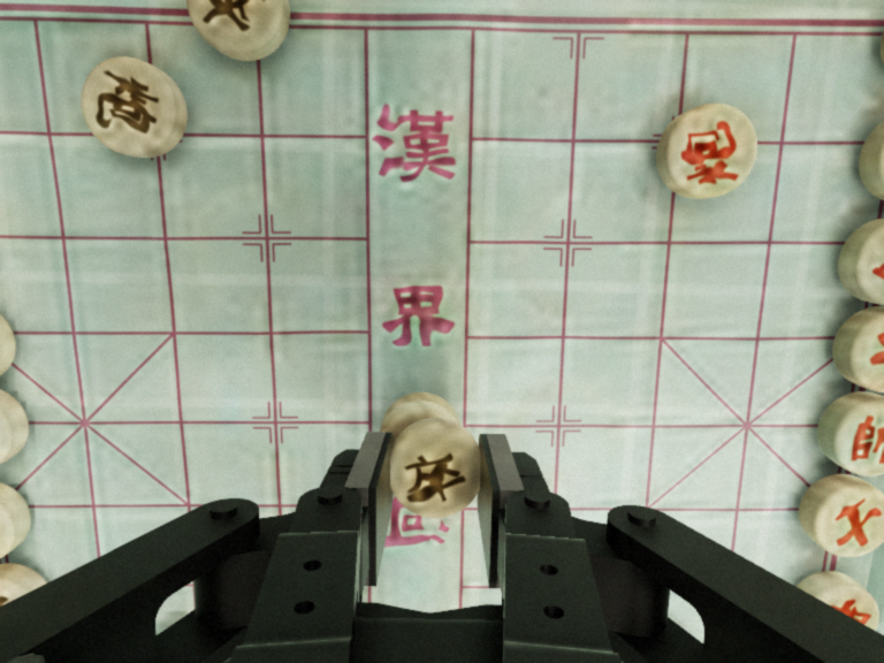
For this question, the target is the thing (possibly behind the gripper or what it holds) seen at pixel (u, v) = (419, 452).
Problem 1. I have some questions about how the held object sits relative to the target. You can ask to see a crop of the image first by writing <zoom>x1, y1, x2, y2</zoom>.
<zoom>360, 350, 540, 530</zoom>
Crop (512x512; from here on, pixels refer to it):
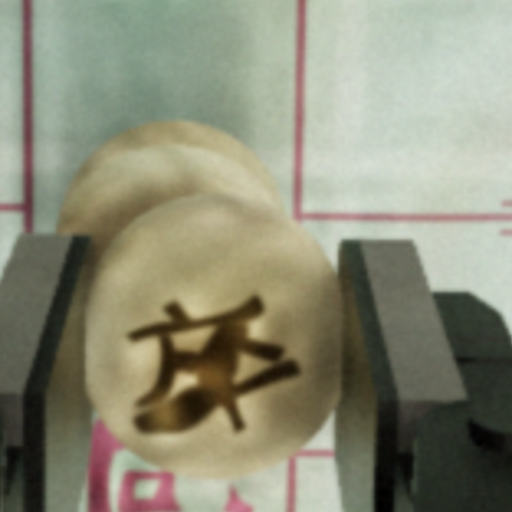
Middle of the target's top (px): [169, 293]
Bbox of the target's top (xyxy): [43, 176, 294, 407]
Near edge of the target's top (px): [173, 173]
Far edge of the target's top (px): [166, 409]
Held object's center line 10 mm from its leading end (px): [214, 348]
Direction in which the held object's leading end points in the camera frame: [0.00, -0.04, 1.00]
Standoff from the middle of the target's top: 4.8 mm
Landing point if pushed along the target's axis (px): [215, 298]
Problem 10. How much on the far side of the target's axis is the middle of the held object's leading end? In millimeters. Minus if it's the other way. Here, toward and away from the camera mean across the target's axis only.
0.4
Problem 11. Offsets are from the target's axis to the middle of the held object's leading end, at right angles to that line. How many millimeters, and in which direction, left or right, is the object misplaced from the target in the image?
4.5 mm, right
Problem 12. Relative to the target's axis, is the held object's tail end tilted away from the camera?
No
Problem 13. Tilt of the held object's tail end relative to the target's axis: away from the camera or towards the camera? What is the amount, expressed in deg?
Towards, 9°
